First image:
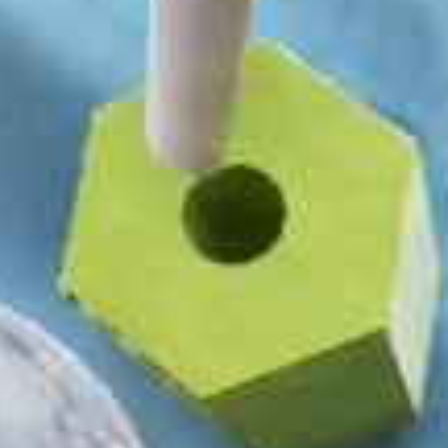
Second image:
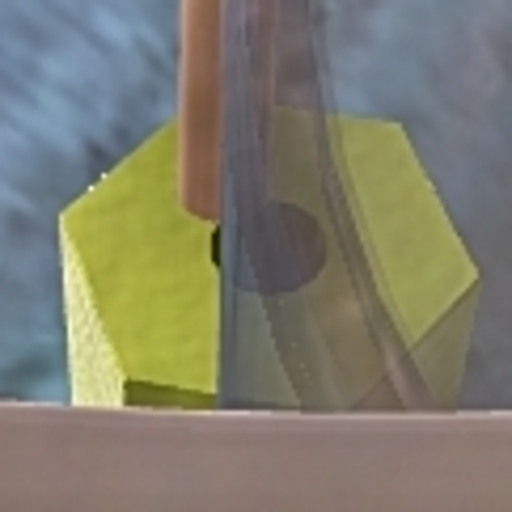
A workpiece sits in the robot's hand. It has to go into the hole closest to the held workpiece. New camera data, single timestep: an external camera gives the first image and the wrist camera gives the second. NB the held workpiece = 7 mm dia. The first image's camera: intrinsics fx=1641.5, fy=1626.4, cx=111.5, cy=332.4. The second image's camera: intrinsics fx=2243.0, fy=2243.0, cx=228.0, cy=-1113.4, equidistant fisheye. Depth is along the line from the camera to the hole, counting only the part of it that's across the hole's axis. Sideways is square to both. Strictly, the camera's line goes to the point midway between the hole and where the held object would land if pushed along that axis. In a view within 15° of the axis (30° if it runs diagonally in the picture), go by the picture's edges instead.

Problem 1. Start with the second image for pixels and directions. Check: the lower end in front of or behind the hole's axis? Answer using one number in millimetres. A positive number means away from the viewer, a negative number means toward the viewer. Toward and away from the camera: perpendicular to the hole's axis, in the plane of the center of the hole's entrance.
-2

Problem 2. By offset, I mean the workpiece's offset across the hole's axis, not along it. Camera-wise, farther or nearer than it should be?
Nearer

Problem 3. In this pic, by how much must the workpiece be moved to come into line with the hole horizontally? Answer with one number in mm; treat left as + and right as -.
-4 mm

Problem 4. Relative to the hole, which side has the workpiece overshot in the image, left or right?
Left

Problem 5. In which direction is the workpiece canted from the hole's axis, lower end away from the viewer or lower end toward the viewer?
Toward
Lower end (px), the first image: (189, 137)
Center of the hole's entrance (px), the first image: (233, 214)
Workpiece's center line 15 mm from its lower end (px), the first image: (195, 70)
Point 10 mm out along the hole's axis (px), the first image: (213, 180)
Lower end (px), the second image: (223, 197)
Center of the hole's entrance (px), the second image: (269, 247)
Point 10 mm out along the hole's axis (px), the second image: (273, 181)
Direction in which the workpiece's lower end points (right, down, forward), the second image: [-0.02, 0.98, 0.19]
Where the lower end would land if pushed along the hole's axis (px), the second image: (221, 265)
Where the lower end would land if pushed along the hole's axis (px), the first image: (211, 175)
